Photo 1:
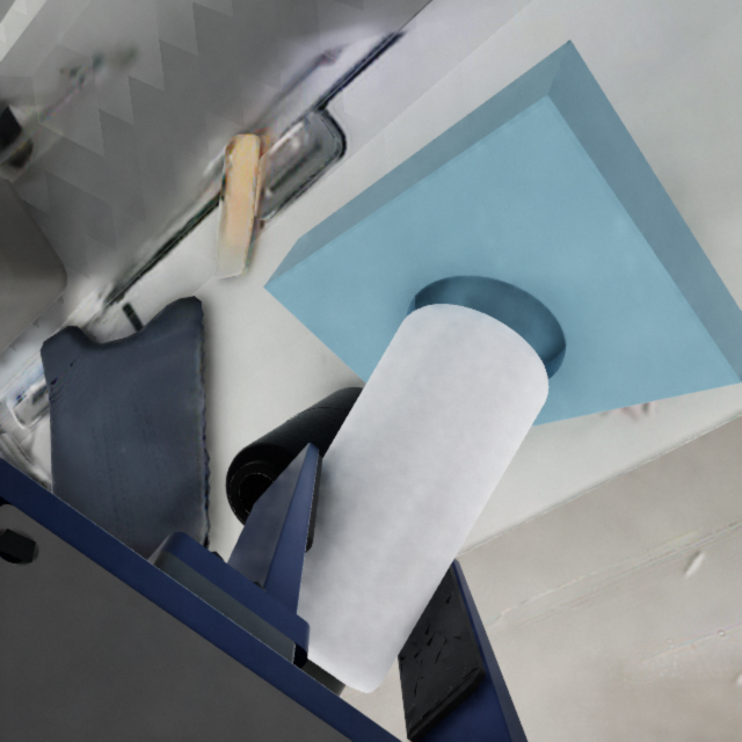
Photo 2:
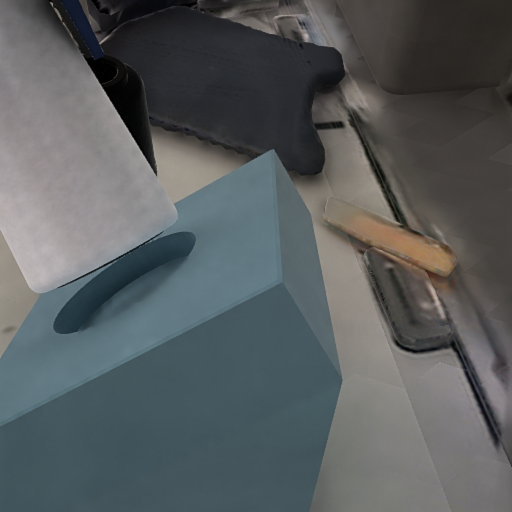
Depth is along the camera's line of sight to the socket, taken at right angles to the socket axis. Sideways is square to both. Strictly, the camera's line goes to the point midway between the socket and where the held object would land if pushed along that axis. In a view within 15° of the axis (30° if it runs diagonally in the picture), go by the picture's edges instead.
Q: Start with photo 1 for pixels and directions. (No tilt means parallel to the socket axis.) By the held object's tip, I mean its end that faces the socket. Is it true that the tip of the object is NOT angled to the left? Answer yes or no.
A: yes
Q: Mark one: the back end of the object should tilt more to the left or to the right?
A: right
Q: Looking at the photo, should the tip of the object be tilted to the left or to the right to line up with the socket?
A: To the left.
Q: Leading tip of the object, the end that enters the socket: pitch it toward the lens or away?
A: Away
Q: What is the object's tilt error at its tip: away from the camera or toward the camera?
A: The tip is off by 8° toward the camera.
